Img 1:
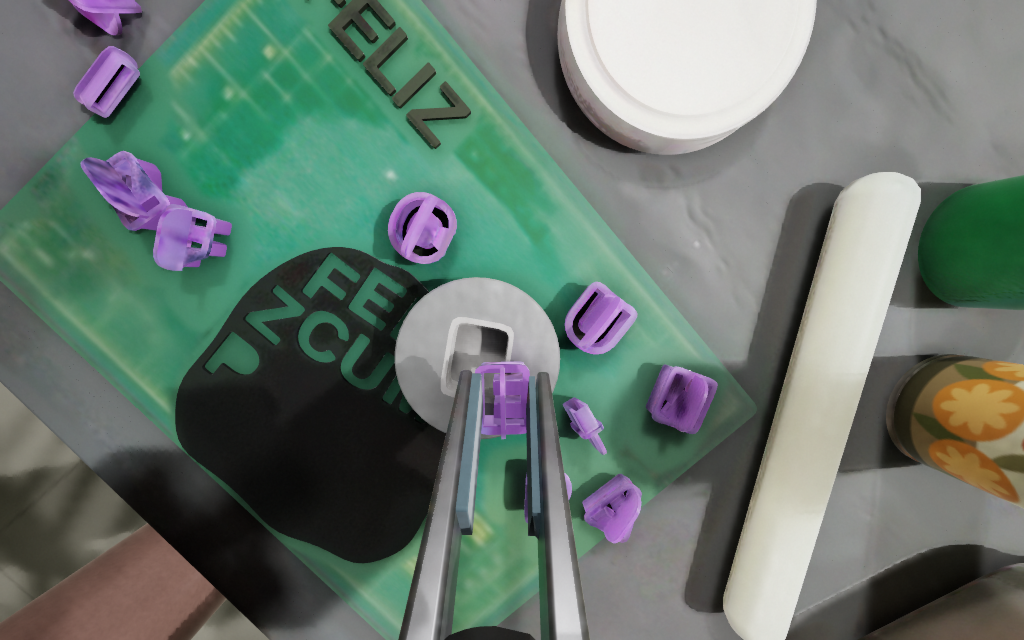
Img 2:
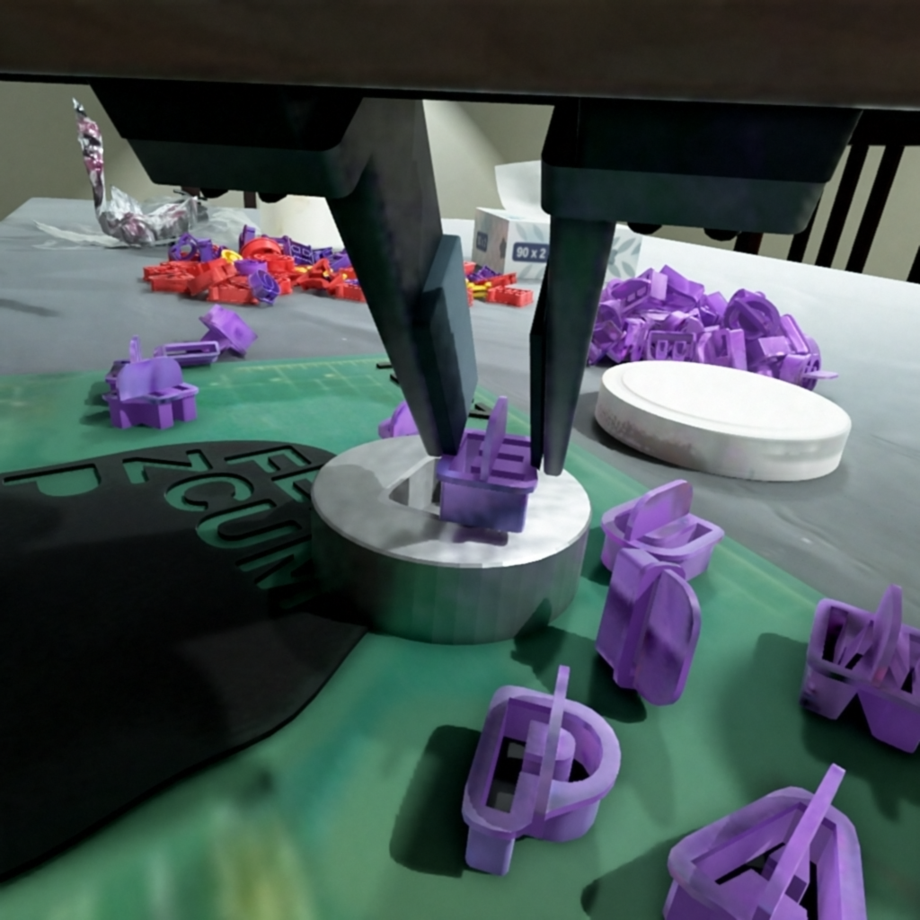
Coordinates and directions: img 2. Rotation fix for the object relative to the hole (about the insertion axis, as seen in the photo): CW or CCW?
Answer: CW
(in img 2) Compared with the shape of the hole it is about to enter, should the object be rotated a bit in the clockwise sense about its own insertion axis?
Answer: Yes
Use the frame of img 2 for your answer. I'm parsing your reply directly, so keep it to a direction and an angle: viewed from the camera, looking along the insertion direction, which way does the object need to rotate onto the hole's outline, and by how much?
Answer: clockwise 11°
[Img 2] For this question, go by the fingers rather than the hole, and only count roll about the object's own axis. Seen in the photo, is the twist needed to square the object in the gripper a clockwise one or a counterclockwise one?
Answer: It's a clockwise twist.
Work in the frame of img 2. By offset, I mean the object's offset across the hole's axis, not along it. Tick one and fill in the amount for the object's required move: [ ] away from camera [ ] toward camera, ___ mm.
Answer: Away from camera, 13.0 mm
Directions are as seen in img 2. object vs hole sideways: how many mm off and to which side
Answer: 8.9 mm, right
